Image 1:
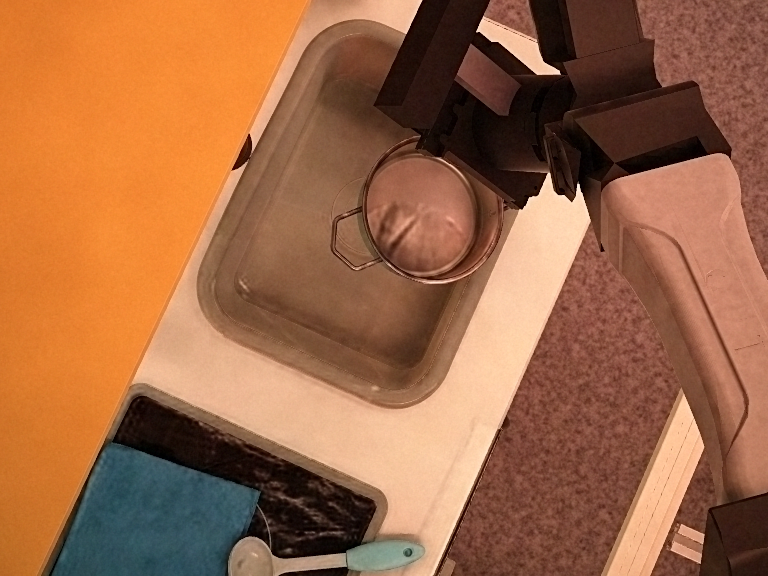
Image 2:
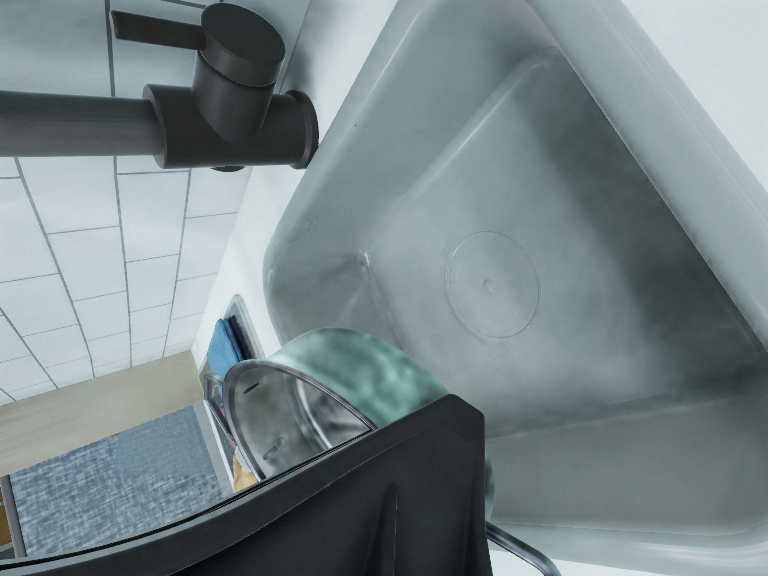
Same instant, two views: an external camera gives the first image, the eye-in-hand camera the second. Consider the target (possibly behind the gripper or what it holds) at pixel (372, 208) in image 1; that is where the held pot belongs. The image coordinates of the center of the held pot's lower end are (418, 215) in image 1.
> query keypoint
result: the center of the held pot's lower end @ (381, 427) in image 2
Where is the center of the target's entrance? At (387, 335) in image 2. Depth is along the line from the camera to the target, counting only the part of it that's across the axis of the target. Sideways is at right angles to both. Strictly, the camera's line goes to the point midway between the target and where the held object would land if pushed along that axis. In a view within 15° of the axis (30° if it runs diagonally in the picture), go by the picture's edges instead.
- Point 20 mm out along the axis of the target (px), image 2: (348, 349)
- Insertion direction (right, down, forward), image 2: [0.77, -0.22, 0.60]
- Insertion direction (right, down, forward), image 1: [-0.01, 0.12, 0.99]

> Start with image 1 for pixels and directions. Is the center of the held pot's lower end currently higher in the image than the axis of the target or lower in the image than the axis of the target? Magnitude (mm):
9 mm lower

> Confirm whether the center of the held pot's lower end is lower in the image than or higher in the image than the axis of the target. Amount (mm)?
9 mm lower
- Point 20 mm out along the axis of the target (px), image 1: (373, 203)
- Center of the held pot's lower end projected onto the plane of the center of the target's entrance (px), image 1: (417, 220)
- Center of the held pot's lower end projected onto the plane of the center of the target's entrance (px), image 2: (425, 402)

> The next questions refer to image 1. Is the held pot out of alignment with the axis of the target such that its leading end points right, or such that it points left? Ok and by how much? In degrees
17 degrees left

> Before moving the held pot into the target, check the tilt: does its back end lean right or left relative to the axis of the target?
Right

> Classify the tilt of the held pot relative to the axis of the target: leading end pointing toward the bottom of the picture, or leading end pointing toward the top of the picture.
Up
